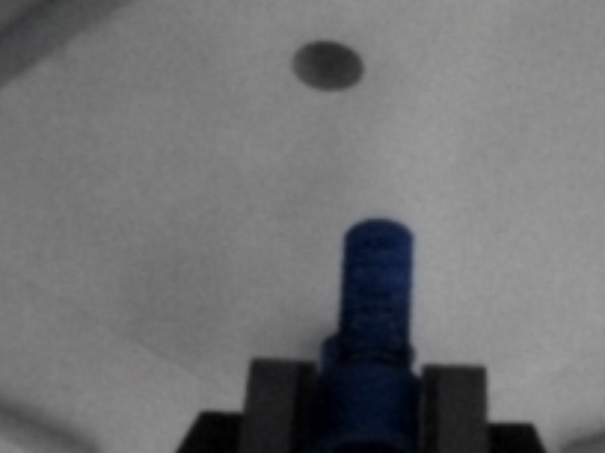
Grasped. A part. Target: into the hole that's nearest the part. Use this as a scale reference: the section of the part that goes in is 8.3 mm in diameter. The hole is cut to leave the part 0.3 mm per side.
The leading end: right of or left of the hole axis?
right
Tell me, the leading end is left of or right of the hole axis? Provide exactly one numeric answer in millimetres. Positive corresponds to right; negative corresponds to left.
8.0
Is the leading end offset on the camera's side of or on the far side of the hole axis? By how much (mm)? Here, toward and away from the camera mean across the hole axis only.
far side, 1.9 mm
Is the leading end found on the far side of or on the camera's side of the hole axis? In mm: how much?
far side, 1.9 mm
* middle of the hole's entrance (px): (327, 67)
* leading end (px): (379, 236)
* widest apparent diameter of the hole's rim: 71 px
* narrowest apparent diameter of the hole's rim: 48 px
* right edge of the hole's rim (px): (363, 70)
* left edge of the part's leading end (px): (344, 233)
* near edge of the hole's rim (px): (328, 42)
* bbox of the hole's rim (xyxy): [292, 42, 362, 91]
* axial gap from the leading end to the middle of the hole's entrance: 24.0 mm
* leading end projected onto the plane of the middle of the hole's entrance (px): (388, 83)
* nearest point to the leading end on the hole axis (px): (312, 221)
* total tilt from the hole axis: 0°
